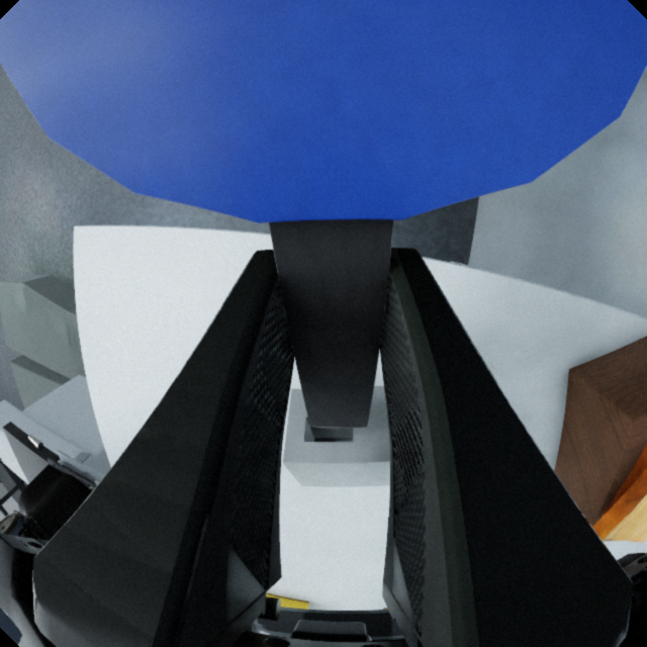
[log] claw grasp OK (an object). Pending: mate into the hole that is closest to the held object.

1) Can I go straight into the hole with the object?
Not yet. Tilt the object's back end 4° left, pivoting on its leading end. Shift the object 4.8 mm left and 6.5 mm away from the camera. Then slide it straight in.
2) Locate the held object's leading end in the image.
[339, 422]
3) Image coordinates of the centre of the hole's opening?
[328, 428]
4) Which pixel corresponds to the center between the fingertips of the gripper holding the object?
[335, 285]
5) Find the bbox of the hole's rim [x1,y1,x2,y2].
[303, 416, 353, 441]
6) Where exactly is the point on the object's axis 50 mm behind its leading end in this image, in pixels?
[336, 334]
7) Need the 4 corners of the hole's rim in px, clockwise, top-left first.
[305, 416], [353, 416], [353, 441], [303, 441]
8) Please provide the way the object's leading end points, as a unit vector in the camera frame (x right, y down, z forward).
[0.06, 0.68, 0.73]
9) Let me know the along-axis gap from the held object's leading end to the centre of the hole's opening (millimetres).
17.8 mm
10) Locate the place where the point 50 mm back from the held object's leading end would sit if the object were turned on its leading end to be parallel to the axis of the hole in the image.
[321, 333]
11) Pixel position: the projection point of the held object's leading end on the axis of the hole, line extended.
[323, 410]
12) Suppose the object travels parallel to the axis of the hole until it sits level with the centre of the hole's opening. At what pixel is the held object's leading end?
[342, 439]
